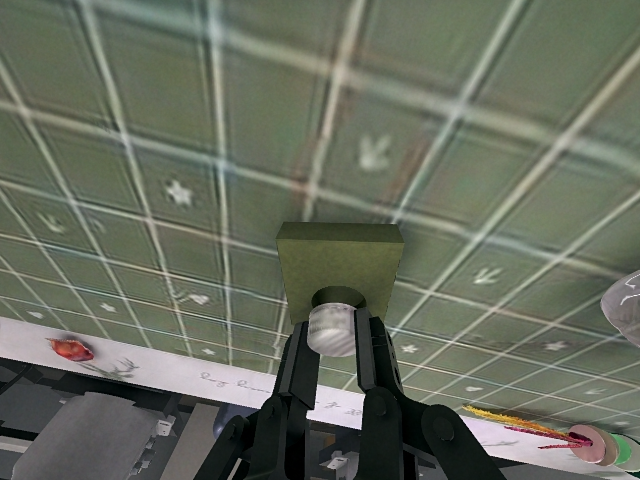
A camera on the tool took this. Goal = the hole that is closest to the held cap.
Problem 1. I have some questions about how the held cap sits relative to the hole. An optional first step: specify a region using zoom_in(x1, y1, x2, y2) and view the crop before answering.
zoom_in(270, 240, 390, 360)
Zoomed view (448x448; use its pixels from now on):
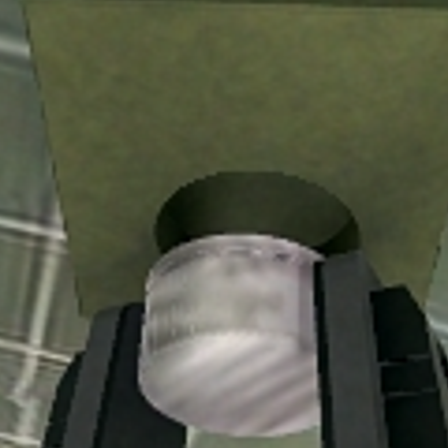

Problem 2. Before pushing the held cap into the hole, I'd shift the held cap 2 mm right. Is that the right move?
Not yet. Swing the held cap's tail end 2° left and 3° to the near side, pivoting on its leading end. Then make that move, and push it straight in.

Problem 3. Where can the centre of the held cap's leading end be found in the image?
(244, 290)

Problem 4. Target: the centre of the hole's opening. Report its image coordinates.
(255, 241)

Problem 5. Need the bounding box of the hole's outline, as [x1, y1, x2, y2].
[154, 170, 360, 301]

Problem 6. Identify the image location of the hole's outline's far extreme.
(253, 301)

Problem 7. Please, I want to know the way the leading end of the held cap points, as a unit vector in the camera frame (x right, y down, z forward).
[0.06, -0.62, 0.78]

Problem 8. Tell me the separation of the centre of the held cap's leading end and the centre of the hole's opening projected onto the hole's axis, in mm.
10 mm

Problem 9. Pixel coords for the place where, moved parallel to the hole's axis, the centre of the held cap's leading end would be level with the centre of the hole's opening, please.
(246, 240)

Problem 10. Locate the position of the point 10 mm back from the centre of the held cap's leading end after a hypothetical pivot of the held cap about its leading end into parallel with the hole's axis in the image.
(242, 350)
